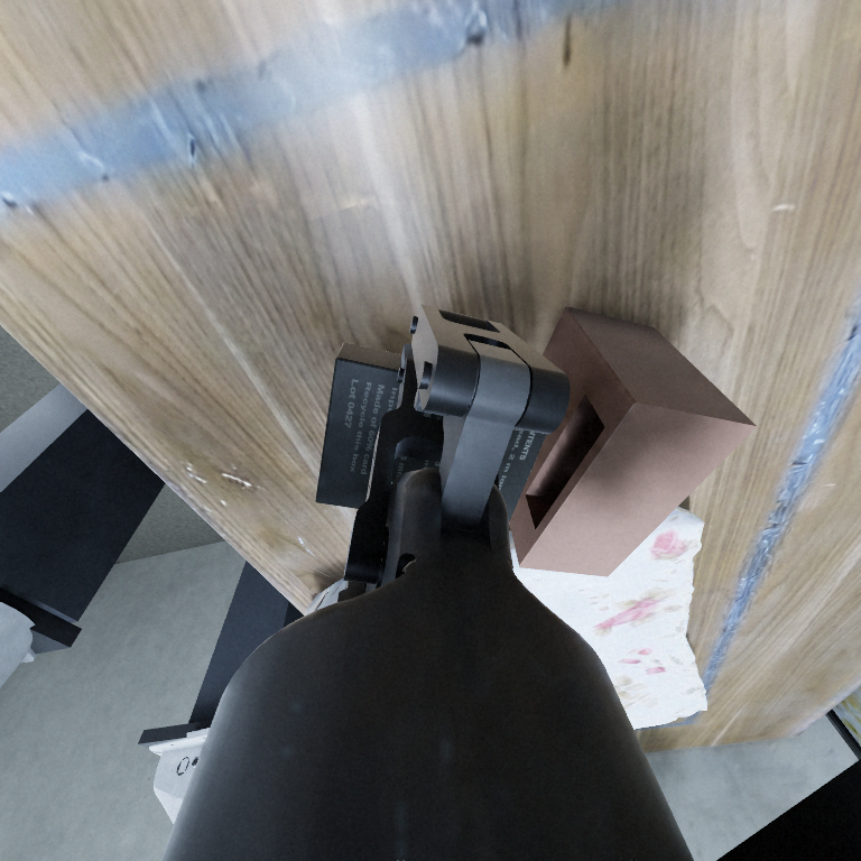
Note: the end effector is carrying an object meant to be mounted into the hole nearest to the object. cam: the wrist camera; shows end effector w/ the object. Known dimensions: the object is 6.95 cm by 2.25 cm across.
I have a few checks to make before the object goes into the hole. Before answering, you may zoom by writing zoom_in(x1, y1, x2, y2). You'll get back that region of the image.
zoom_in(250, 170, 740, 660)
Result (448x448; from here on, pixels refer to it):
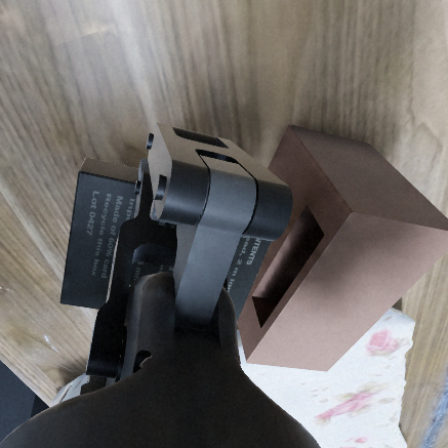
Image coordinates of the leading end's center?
[250, 265]
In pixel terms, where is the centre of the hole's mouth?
[282, 270]
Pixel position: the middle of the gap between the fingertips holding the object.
[144, 238]
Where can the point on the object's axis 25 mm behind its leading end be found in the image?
[204, 257]
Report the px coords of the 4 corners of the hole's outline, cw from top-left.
[306, 204], [324, 235], [260, 328], [251, 296]
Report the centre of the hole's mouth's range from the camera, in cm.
20.6 cm
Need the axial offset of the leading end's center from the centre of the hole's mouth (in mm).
19.4
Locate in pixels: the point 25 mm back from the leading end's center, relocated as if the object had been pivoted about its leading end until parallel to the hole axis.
[204, 258]
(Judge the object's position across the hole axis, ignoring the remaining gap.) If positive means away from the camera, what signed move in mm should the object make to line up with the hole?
+2.0 mm
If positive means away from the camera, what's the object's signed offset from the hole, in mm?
-2.0 mm
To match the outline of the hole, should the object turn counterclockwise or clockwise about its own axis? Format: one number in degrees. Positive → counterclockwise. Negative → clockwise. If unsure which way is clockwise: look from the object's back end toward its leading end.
-12.4
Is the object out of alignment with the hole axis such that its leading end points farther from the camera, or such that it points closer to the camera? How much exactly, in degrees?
1.0° closer
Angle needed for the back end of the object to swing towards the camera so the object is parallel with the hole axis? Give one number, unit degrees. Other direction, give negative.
1.0
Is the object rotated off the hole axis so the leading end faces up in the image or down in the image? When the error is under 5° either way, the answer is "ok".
ok
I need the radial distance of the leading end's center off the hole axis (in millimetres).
2.0
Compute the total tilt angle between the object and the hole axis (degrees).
1.6
